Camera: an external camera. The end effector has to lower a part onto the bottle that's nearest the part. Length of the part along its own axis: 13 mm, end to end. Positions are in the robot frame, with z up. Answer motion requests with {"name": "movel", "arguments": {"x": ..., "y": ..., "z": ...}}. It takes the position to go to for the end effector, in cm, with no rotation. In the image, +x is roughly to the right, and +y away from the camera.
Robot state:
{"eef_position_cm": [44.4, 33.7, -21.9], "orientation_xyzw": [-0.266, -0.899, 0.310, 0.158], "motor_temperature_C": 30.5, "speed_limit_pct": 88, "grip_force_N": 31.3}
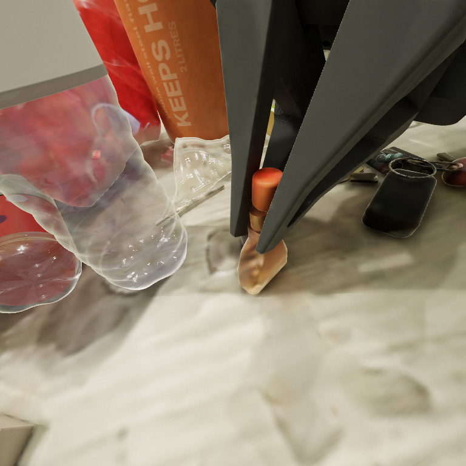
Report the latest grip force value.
31.3 N
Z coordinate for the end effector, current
-21.9 cm
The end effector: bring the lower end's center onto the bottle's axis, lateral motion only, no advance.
{"name": "movel", "arguments": {"x": 44.1, "y": 33.6, "z": -21.9}}
